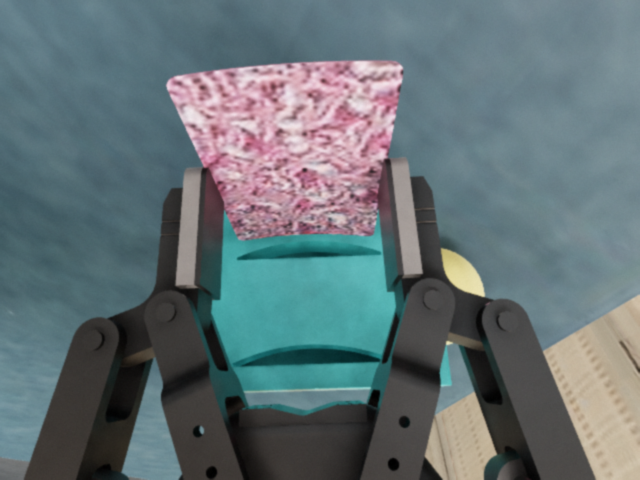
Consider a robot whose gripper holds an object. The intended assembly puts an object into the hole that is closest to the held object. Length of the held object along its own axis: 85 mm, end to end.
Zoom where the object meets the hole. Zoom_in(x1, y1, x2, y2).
zoom_in(190, 0, 510, 320)
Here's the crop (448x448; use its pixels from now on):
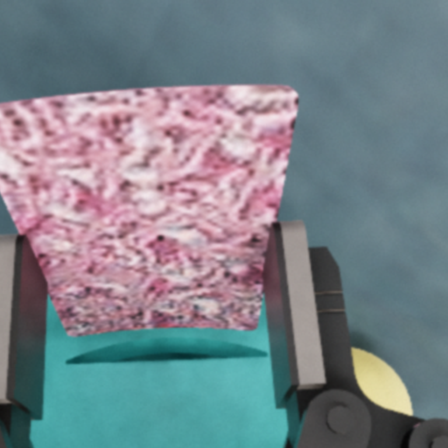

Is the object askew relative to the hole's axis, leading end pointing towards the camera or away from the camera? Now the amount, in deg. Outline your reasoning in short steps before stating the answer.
If it were straight, the object would be seen about 22° from end-on
It's seen about 27° from end-on
Its rear end leans 27 - 22 = 5° away from the camera, so its leading end points towards the camera
So: 5 degrees towards

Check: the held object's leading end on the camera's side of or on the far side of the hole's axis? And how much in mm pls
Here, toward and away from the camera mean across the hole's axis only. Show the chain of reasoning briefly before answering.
Leading end at [162, 331], hole at [166, 348]
Gap along the axis ≈ 2.9 mm
Pushed straight in, it lands at [163, 334]
Its miss has a component of 14.7 px away from the camera
Scale that way ≈ 3.15 px/mm
Offset = 14.7 / 3.15 = 4.7 mm
So: 4.7 mm to the far side
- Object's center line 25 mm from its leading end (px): [156, 286]
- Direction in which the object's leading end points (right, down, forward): [0.03, 0.45, 0.89]
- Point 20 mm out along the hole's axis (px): [162, 323]
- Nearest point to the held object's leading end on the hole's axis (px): [165, 345]
